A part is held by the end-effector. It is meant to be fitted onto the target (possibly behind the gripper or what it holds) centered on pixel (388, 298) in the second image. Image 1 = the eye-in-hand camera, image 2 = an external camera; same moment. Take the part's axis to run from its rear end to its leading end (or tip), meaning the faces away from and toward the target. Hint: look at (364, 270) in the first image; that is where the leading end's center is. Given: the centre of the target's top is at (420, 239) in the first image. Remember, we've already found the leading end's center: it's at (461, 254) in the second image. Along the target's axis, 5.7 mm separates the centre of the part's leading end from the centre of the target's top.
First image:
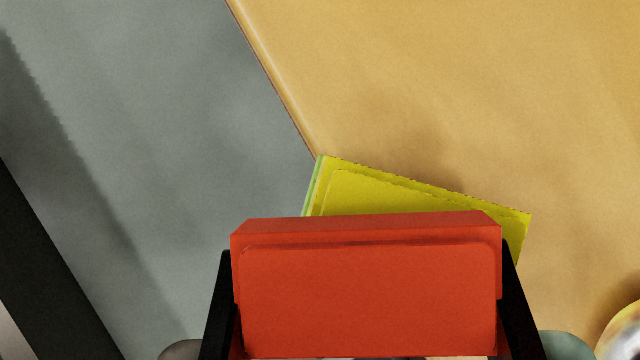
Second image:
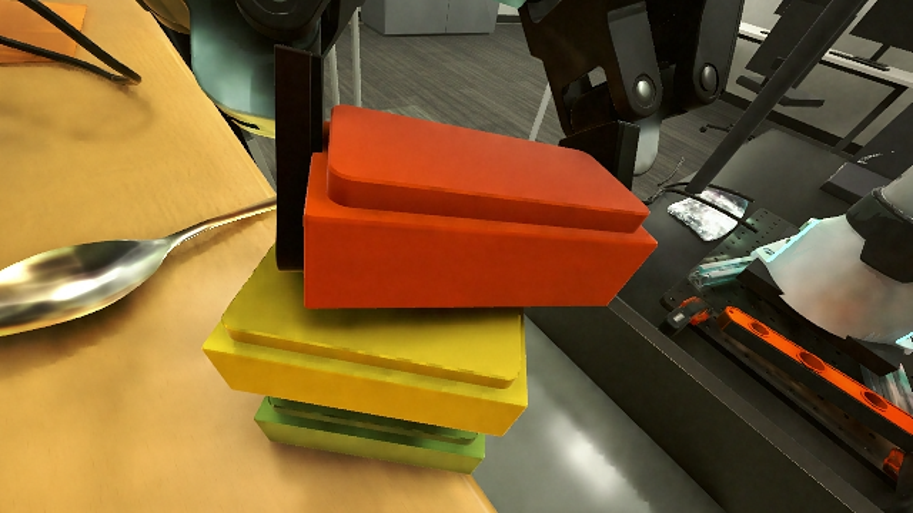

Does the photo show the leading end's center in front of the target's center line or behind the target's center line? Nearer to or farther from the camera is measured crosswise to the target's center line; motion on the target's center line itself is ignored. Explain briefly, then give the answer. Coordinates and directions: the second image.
The second image: leading end at (461, 254), target at (388, 298)
The first image: leading end at (364, 270), target at (420, 239)
Let g be the gap along the axis, d the offset away from the second image's camera, and s the offset to the right in the second image
s ≈ 14.5 mm
In the second image it looks 10.2 mm out along the axis: 0.6 g + 0.79 d - 0.13 s = 10.2
In the first image it looks 15.8 mm across the axis (down is positive): 0.92 d + 0.38 s = 15.8
Solving: g = 5.4 mm, d = 11.2 mm
So: behind
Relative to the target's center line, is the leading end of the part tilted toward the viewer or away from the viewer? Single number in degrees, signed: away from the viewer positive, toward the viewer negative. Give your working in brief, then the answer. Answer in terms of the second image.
If it were straight, the part would be seen about 46° from end-on
It's seen about 52° from end-on
Its rear end leans 52 - 46 = 6° away from the viewer, so its leading end points toward the viewer
So: -6
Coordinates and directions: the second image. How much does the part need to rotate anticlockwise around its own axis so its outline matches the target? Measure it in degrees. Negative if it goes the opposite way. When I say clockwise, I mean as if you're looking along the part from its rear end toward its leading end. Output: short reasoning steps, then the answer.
Across its leading end, its midline runs from (310, 246) to (574, 260)
Matched to the target, that would run from (322, 215) to (589, 289)
So it's rolled about 19° anticlockwise
So: -19
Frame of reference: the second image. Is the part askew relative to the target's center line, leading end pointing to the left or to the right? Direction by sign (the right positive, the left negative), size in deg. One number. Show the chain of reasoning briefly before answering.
Leading end at (461, 254)
20 mm back along its center line: (490, 177)
If it were straight, that would be at (480, 180)
The difference has a component of 11.2 px to the right
At about 5.23 px/mm, that's 11.2 / 5.23 = 2.1 mm
Its rear end leans asin(2.1 / 20) = 6° that way, so its leading end points to the left
So: -6
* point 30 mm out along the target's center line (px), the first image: (451, 262)
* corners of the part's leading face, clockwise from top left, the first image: (245, 218), (482, 209), (484, 323), (254, 328)
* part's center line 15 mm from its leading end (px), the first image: (365, 289)
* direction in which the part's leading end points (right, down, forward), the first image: [0.08, -0.13, 0.99]
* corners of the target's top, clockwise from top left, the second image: (280, 231), (520, 277), (523, 383), (210, 326)
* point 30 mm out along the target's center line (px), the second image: (392, 180)
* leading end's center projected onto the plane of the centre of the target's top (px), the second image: (457, 270)
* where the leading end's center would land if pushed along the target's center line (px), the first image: (361, 266)
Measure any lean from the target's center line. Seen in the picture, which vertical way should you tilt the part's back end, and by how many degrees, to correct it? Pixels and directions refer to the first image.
Up, 4°
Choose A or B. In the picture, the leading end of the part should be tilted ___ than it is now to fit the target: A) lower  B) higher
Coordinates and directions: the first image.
A
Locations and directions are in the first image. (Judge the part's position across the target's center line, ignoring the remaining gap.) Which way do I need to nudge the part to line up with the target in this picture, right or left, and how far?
Right, 16.6 mm
